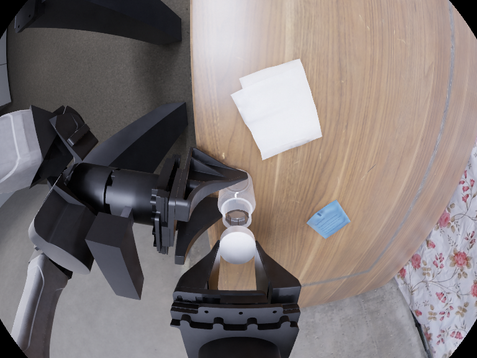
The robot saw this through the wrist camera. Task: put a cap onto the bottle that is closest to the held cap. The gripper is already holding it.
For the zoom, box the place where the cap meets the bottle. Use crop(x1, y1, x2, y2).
crop(190, 180, 290, 280)
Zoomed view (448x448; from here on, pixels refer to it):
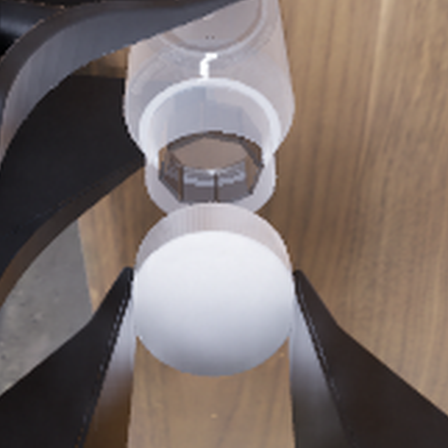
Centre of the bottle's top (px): [211, 173]
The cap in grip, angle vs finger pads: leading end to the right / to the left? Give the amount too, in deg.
0°
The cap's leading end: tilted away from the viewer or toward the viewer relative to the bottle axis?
Away
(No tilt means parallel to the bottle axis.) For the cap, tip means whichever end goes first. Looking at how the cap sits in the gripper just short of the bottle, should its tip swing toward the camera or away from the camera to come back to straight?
Its tip should swing 26° toward the camera.
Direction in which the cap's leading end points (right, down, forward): [-0.01, -0.11, 0.99]
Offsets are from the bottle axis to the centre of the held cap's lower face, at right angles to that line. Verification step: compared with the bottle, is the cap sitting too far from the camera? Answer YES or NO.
YES
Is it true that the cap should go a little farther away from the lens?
No
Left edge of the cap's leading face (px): [134, 275]
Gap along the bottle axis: 22 mm
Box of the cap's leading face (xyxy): [134, 202, 289, 340]
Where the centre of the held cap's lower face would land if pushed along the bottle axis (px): [210, 208]
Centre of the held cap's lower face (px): [212, 274]
